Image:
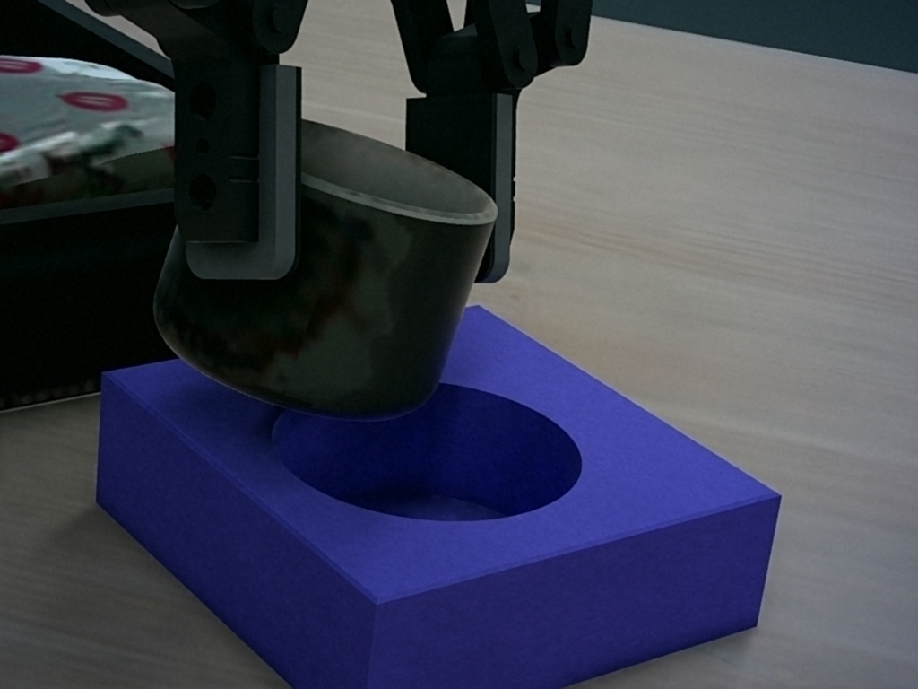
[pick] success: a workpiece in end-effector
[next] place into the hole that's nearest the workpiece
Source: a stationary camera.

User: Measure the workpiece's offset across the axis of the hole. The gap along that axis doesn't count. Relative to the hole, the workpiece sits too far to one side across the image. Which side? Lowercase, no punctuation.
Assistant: left
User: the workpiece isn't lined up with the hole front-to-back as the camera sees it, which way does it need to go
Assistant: forward, toward the camera
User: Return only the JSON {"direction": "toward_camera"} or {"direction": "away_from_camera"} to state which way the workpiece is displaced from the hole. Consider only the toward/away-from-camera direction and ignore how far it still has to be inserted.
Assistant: {"direction": "away_from_camera"}
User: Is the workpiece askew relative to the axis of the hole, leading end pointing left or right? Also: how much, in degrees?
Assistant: 12° left
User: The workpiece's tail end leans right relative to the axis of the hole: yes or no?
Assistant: Yes
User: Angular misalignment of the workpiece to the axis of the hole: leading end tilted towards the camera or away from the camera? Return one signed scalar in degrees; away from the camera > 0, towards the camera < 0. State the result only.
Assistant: -8
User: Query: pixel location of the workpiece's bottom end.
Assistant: (287, 370)
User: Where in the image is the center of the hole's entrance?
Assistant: (427, 446)
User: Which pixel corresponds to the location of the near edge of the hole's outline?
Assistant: (425, 520)
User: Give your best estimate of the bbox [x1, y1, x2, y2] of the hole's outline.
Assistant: [271, 380, 581, 521]
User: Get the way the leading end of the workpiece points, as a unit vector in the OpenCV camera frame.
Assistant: [-0.31, 0.91, 0.26]
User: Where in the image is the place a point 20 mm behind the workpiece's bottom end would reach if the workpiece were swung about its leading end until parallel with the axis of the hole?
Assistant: (295, 276)
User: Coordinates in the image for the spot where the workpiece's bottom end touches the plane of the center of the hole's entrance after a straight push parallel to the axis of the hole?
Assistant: (282, 423)
